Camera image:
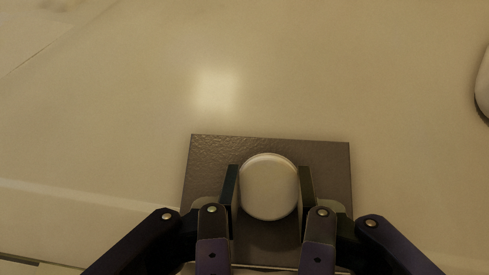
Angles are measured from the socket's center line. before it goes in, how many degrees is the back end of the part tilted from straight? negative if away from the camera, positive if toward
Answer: +25°
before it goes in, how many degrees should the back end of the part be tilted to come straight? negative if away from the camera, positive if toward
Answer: -25°
